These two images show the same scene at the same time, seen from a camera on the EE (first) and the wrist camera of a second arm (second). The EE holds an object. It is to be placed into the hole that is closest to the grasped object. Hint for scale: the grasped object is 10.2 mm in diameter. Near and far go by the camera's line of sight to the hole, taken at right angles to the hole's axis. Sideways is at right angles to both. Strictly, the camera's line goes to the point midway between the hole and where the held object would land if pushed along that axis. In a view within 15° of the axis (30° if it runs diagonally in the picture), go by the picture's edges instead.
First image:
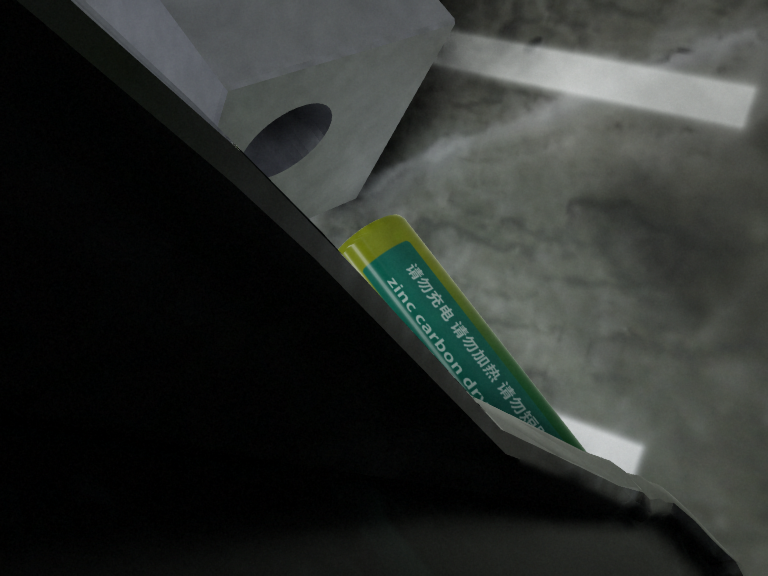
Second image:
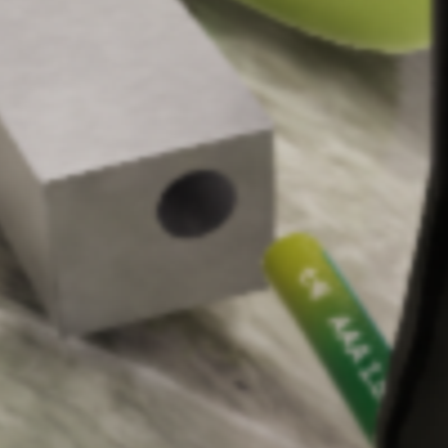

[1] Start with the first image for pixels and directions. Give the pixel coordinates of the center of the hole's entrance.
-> (286, 142)
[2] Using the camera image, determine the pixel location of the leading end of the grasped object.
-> (363, 242)
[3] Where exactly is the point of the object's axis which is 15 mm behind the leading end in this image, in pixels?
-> (446, 351)
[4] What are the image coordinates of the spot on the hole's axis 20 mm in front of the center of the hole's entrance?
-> (380, 268)
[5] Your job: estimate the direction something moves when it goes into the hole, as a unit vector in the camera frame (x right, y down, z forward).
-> [-0.58, -0.78, 0.22]
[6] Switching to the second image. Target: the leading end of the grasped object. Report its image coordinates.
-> (290, 257)
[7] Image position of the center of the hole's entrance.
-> (196, 204)
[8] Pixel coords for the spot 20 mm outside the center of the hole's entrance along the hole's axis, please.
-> (254, 296)
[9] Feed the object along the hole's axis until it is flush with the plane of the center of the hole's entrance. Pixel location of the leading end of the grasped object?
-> (234, 173)
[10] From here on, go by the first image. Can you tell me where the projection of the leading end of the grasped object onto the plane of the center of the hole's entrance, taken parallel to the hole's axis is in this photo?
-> (270, 117)
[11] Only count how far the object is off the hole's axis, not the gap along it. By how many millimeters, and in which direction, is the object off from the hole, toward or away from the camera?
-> 8.0 mm toward the camera
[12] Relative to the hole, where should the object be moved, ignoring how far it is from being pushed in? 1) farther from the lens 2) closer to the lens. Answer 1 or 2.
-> 1
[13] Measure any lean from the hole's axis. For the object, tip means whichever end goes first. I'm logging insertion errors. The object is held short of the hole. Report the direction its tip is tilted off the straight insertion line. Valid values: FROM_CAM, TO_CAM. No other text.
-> FROM_CAM
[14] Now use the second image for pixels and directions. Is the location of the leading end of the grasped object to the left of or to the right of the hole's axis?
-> right
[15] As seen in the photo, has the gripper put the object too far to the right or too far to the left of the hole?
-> It has put it too far to the right.
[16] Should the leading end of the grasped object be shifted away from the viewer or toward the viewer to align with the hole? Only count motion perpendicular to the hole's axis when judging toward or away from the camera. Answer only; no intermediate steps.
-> away
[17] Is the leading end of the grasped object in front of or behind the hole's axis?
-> in front
